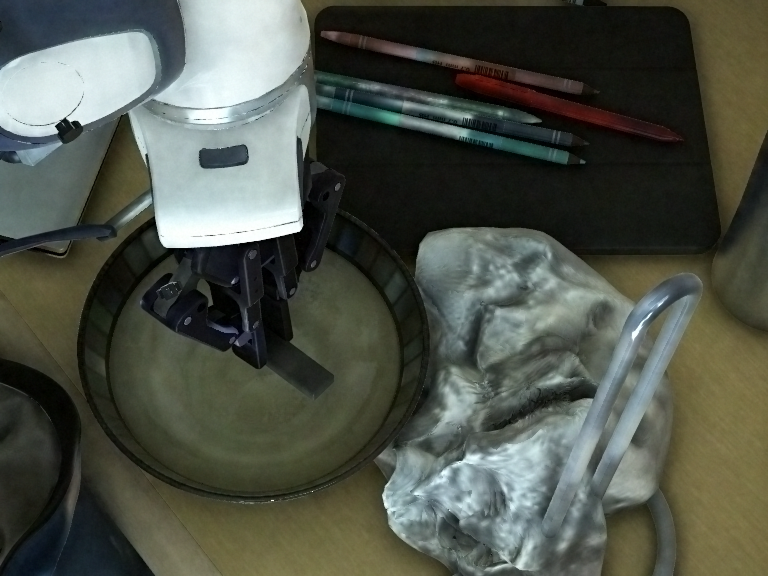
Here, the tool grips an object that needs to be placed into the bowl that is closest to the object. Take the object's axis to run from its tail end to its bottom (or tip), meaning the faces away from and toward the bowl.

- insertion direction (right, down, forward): [-0.04, 0.49, 0.87]
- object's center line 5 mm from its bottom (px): [276, 351]

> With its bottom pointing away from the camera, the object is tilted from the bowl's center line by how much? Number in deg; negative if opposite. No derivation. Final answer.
-7

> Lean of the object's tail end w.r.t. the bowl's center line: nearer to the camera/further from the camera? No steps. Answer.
further

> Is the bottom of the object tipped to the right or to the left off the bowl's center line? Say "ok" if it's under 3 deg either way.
ok
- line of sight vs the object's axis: 33 deg
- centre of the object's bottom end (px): [276, 356]
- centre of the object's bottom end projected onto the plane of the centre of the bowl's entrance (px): [276, 362]
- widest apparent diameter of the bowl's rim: 341 px
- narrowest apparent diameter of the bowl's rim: 301 px
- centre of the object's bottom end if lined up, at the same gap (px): [254, 330]
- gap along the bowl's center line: 8 mm

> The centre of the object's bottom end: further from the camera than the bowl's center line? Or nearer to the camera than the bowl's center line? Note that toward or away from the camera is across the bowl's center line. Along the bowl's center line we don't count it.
nearer

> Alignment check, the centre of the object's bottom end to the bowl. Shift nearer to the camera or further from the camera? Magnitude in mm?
further, 17 mm
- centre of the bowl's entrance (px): [254, 337]
